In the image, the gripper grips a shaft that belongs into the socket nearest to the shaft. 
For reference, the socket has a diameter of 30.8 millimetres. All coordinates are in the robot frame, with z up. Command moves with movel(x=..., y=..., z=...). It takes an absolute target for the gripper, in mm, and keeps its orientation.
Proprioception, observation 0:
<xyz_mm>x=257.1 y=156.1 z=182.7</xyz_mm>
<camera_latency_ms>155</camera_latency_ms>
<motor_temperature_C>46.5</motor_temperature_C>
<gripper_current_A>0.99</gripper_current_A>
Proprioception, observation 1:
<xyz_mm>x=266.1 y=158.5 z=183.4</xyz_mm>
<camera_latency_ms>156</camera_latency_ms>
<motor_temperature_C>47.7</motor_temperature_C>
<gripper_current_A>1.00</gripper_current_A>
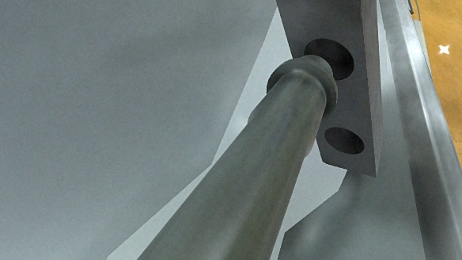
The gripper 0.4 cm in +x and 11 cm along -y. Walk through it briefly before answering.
Now at x=266.1 y=158.5 z=183.4
Move by x=4.0 y=-110.0 z=0.0
x: 266.1 + 4.0 = 270.1
y: 158.5 - 110.0 = 48.5
z: 183.4 + 0.0 = 183.4
Answer: movel(x=270.1, y=48.5, z=183.4)

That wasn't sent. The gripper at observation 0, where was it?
x=257.1 y=156.1 z=182.7
